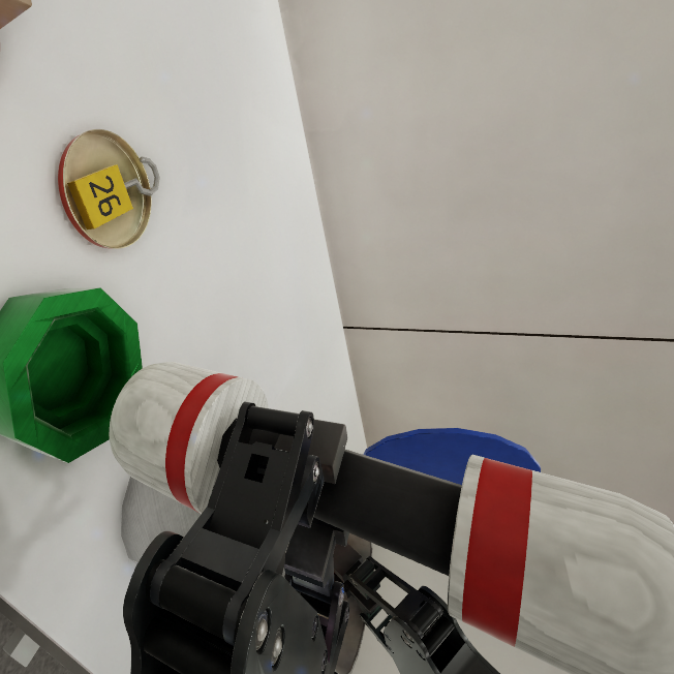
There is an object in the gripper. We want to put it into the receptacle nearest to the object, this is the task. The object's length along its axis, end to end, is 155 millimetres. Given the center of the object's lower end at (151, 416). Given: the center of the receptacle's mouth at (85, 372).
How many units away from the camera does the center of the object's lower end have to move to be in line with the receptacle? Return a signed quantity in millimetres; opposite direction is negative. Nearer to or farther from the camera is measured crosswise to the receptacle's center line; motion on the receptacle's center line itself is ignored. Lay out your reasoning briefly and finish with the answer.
Leading end at (151, 416), receptacle at (85, 372)
Gap along the axis ≈ 29.9 mm
Pushed straight in, it lands at (106, 406)
Its miss has a component of 28.2 px farther from the camera
Scale that way ≈ 1.57 px/mm
Offset = 28.2 / 1.57 = 18.0 mm
=> -18.0

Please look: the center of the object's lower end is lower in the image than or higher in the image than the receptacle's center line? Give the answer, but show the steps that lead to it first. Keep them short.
Leading end at (151, 416), receptacle at (85, 372)
Gap along the axis ≈ 29.9 mm
Pushed straight in, it lands at (106, 406)
Its miss has a component of 29.5 px down in the image
Scale that way ≈ 2.14 px/mm
Offset = 29.5 / 2.14 = 13.8 mm
=> Lower

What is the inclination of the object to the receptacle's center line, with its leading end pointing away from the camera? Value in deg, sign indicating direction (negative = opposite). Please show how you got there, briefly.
If it were straight, the object would be seen about 50° from end-on
It's seen about 48° from end-on
Its rear end leans 50 - 48 = 2° closer to the camera, so its leading end points farther from the camera
=> 2

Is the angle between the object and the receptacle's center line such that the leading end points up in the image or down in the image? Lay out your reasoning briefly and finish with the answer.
Leading end at (151, 416)
50 mm back along its center line: (244, 450)
If it were straight, that would be at (249, 438)
The difference has a component of 12.8 px down in the image
At about 2.76 px/mm, that's 12.8 / 2.76 = 4.6 mm
Its rear end leans asin(4.6 / 50) = 5° that way, so its leading end points up in the image
=> Up

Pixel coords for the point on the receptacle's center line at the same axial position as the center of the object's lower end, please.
(131, 379)

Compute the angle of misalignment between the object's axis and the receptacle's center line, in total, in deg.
6 degrees
